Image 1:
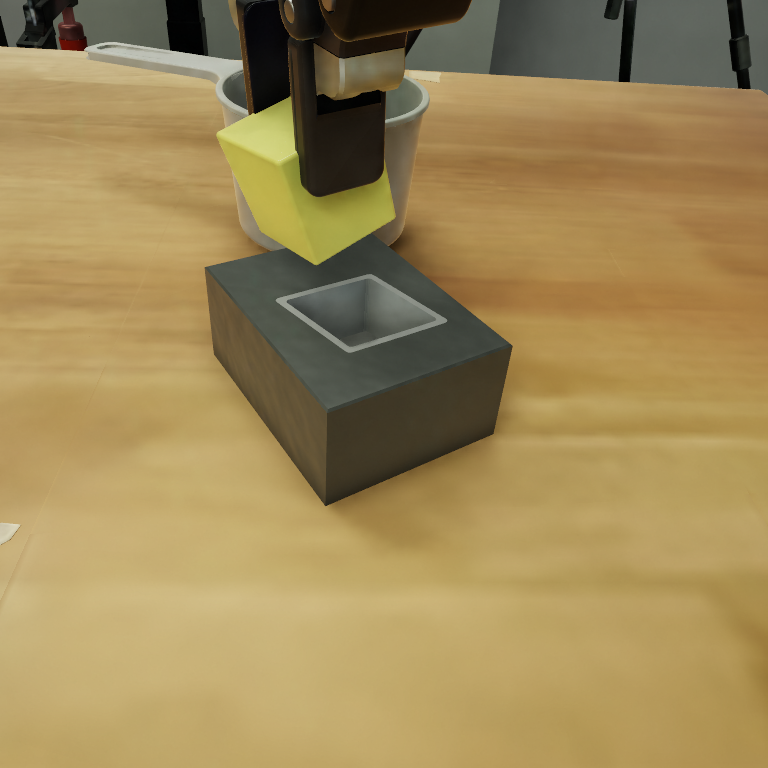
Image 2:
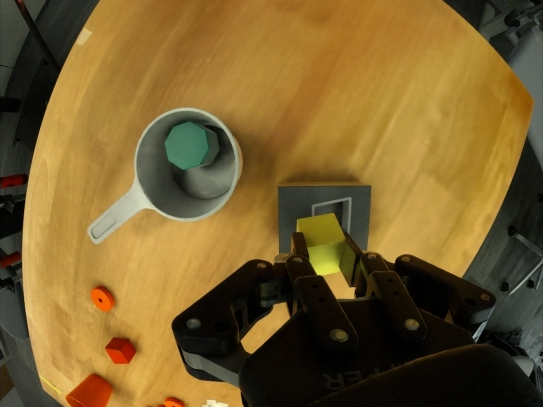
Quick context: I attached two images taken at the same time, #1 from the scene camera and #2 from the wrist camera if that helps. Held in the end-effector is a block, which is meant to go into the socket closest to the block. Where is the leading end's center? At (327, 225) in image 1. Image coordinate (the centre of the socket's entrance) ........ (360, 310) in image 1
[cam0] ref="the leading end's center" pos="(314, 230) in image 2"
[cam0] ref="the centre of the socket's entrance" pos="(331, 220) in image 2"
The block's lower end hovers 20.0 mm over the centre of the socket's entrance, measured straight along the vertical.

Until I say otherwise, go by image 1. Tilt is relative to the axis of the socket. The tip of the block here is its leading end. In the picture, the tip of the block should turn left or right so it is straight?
left
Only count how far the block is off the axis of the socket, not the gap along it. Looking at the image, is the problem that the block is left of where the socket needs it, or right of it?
It's left of it.
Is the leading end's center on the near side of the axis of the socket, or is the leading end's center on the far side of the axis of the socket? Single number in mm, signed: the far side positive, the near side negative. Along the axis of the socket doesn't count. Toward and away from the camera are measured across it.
14
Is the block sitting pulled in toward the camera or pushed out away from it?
Pushed out away from the camera, 14 mm.
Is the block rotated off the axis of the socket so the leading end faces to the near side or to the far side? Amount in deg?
11° to the far side
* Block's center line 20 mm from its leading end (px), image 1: (307, 167)
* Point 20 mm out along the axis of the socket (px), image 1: (364, 249)
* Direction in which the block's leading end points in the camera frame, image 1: [0.21, 0.62, 0.76]
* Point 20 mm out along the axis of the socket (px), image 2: (336, 227)
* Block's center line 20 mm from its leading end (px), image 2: (318, 247)
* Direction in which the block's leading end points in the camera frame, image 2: [0.00, -0.51, 0.86]
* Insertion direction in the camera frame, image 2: [0.03, -0.19, 0.98]
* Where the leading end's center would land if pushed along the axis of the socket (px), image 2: (311, 223)
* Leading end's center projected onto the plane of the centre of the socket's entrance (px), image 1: (326, 284)
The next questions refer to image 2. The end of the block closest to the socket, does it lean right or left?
It leans left.
